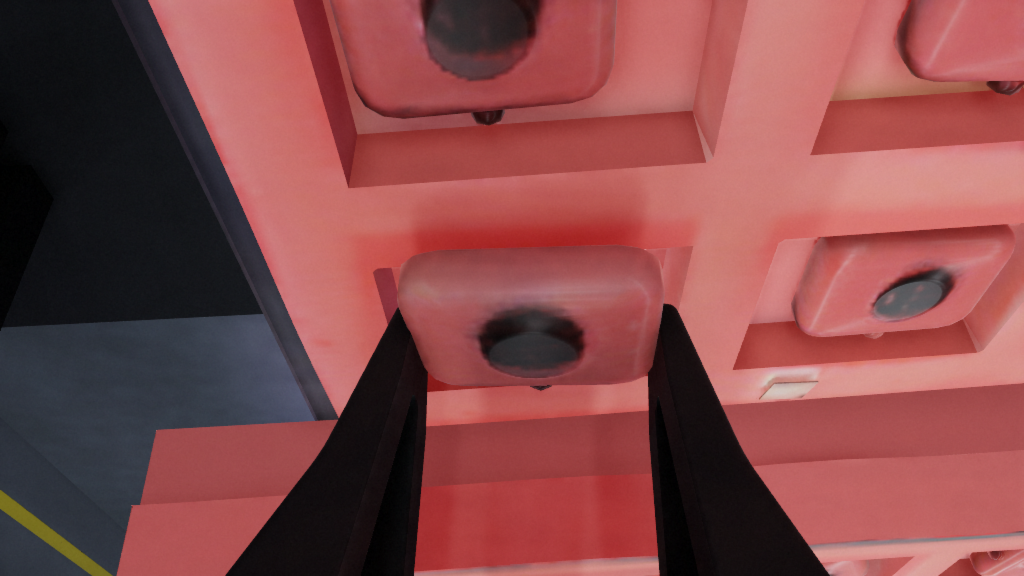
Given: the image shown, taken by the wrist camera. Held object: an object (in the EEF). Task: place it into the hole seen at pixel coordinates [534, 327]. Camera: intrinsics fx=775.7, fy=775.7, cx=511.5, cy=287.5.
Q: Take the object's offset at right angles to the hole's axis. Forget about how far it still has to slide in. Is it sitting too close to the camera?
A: Yes

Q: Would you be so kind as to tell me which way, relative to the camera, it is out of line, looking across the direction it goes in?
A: Toward the camera

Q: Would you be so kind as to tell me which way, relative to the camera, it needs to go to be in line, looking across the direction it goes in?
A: Away from the camera

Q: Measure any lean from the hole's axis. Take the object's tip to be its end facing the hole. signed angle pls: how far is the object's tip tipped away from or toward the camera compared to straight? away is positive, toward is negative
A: -5°

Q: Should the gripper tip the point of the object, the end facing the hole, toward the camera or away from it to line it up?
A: Away from it

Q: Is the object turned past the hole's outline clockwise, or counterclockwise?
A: counterclockwise

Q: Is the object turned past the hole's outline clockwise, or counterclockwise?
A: counterclockwise

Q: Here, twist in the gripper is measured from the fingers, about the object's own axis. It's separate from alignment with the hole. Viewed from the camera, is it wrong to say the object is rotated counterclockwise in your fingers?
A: No

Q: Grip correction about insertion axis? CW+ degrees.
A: +3°

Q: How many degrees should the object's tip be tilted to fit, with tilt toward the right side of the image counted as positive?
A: -6°
